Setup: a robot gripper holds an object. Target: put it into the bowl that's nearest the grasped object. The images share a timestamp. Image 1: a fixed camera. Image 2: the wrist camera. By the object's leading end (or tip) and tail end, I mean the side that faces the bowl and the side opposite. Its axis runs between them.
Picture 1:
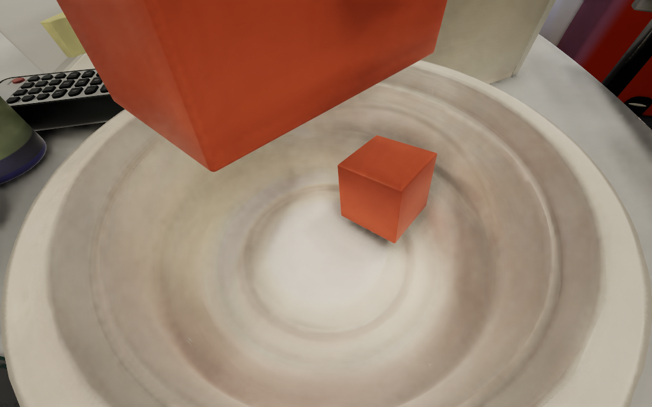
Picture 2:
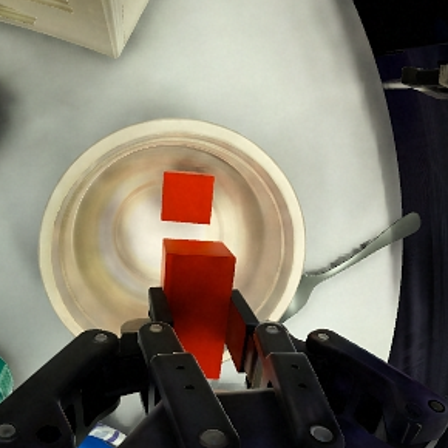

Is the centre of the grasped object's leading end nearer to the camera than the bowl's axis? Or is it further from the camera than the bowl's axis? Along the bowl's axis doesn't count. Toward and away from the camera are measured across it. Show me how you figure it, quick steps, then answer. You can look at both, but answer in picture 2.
Picture 2: leading end at (188, 297), bowl at (176, 260)
Picture 1: leading end at (301, 74), bowl at (323, 152)
Let g be the gap along the axis, d the offset away from picture 2's camera, and s the offset to the right in picture 2
s ≈ -0.3 mm
In picture 2 it looks 19.5 mm out along the axis: 0.35 g + 0.94 d = 19.5
In picture 1 it looks 15.5 mm out along the axis: 0.78 g - 0.59 d - 0.22 s = 15.5
Solving: g = 27.7 mm, d = 10.4 mm
=> Further
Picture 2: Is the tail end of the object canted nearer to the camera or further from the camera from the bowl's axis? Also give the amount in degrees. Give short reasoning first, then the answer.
Leading end at (188, 297)
20 mm back along its center line: (192, 313)
If it were straight, that would be at (194, 316)
The difference has a component of 3.0 px nearer to the camera
At about 1.92 px/mm, that's 3.0 / 1.92 = 1.6 mm
Its tail end leans asin(1.6 / 20) = 5° that way, so its leading end points further from the camera
=> 5° nearer
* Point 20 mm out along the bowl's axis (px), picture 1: (321, 87)
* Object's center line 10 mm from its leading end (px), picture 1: (297, 14)
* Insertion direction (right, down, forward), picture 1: [0.01, 0.65, 0.76]
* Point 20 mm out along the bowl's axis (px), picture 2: (180, 273)
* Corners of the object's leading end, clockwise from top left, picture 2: (162, 237), (222, 241), (210, 350), (156, 348)
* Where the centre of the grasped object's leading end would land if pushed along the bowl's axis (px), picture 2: (181, 276)
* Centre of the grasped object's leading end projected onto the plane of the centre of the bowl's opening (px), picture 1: (309, 174)
